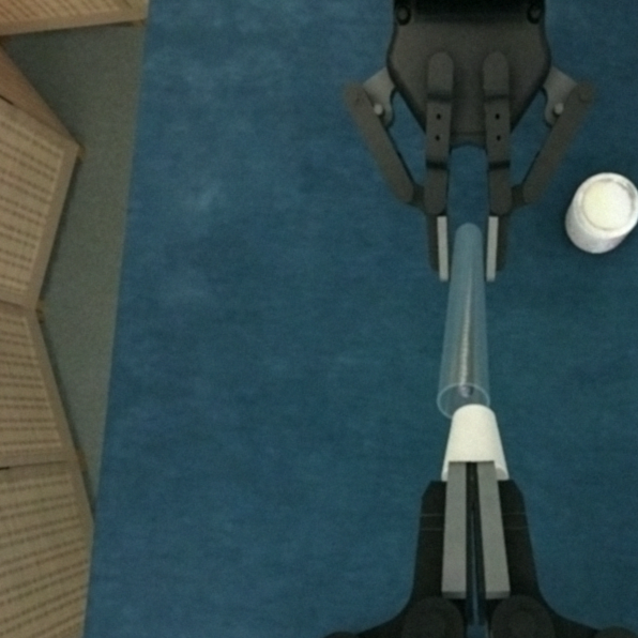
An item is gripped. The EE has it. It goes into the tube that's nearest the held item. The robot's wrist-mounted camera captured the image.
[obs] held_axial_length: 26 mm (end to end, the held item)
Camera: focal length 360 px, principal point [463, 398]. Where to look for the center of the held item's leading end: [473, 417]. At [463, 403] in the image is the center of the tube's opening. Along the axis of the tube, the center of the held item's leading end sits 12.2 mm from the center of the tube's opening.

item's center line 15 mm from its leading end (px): [474, 451]
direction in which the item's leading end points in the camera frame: [0.01, -0.72, 0.69]
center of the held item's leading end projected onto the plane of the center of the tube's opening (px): [473, 395]
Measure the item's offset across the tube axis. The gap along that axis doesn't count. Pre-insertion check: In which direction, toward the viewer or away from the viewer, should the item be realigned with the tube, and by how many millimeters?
Away from the viewer, 4 mm
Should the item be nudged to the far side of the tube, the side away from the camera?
Yes
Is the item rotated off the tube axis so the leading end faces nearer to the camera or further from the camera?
nearer
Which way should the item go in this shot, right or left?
It should go left.
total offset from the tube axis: 6 mm
